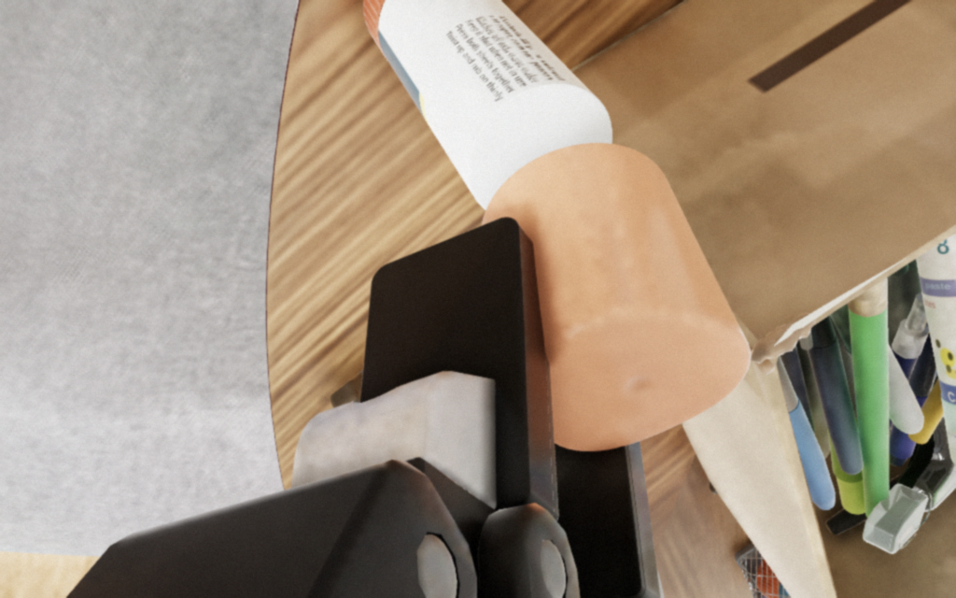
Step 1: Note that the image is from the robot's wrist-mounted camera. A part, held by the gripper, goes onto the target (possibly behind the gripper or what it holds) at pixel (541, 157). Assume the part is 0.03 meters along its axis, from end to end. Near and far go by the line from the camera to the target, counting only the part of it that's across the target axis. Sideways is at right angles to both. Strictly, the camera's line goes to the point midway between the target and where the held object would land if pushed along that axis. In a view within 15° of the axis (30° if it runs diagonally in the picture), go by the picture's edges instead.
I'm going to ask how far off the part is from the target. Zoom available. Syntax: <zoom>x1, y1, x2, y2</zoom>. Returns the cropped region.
<zoom>280, 0, 870, 590</zoom>
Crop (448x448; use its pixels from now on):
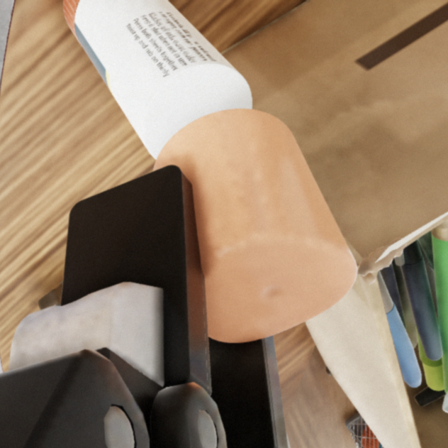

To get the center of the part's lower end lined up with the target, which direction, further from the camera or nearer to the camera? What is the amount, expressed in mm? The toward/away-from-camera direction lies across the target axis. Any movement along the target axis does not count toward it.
9 mm further

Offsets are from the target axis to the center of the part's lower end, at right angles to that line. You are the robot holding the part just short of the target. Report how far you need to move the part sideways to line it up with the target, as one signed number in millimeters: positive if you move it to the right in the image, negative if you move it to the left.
+2 mm
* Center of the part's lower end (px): [224, 169]
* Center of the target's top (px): [198, 119]
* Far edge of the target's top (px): [225, 154]
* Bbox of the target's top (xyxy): [142, 64, 253, 169]
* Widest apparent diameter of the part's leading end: 149 px
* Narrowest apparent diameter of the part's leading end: 107 px
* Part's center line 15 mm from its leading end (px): [246, 225]
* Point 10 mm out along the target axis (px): [217, 142]
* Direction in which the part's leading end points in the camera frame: [-0.17, -0.71, 0.68]
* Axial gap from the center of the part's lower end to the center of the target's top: 27 mm
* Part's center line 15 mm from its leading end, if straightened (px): [261, 217]
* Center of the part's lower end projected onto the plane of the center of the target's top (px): [172, 101]
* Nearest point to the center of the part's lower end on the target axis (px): [252, 187]
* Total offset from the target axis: 9 mm
